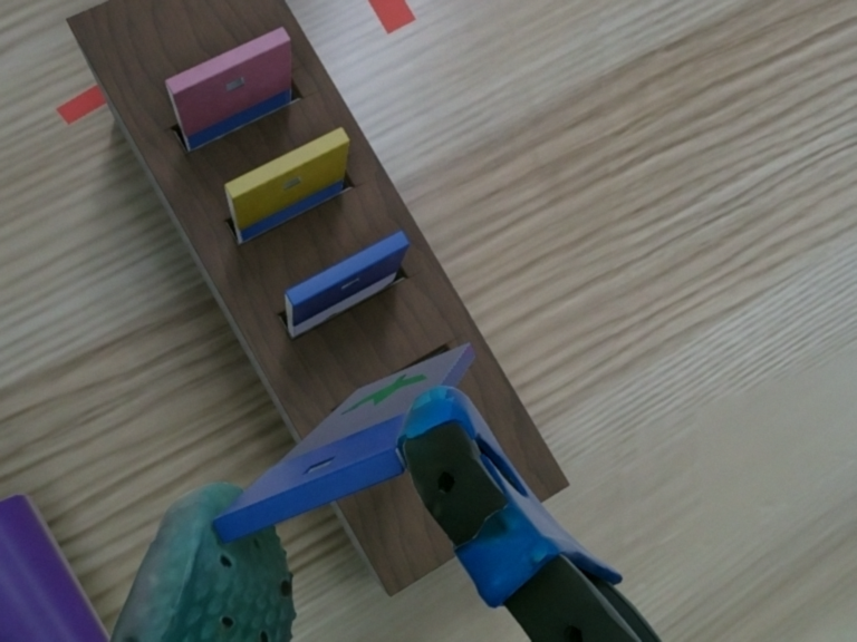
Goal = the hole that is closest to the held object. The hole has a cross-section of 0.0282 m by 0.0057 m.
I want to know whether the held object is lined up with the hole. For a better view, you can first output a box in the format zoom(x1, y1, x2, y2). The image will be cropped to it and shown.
zoom(190, 122, 710, 642)
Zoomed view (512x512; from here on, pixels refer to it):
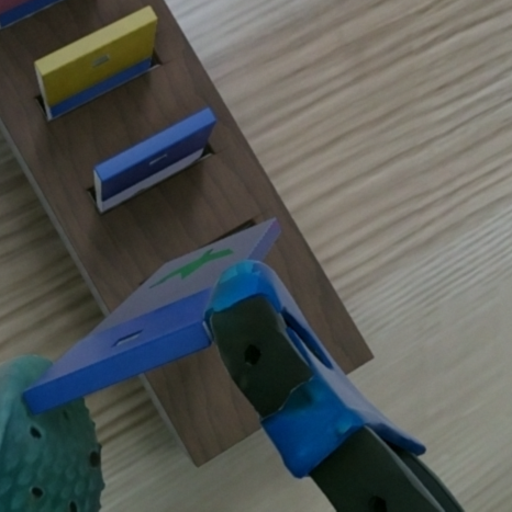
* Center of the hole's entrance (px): (203, 264)
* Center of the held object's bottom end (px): (222, 247)
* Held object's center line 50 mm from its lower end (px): (164, 313)
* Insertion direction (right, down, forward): [-0.14, 0.18, 0.97]
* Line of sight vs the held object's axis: 16°
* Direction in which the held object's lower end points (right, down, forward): [0.17, -0.15, 0.97]
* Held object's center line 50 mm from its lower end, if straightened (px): (263, 204)
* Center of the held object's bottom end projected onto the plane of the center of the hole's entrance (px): (215, 254)
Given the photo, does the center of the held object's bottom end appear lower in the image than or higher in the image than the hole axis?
Higher
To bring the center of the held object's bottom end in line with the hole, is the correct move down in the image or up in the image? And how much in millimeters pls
Down, 2.2 mm
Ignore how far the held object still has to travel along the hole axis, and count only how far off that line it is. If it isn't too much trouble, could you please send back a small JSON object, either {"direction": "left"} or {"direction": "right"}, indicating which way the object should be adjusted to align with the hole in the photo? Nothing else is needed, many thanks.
{"direction": "left"}
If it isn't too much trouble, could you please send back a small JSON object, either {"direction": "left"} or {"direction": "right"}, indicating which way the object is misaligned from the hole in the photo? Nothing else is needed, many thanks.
{"direction": "right"}
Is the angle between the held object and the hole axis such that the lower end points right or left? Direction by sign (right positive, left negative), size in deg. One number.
+17
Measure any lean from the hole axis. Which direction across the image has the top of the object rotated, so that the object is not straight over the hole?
Left
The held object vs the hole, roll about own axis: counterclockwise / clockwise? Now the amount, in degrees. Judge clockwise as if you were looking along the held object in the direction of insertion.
Clockwise, 6°
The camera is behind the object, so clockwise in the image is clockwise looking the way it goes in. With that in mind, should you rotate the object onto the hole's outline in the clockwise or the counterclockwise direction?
Rotate it in the counterclockwise direction.
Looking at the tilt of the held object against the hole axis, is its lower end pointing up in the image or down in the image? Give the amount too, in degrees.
Up, 19°
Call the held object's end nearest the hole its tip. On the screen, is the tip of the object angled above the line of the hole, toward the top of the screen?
Yes
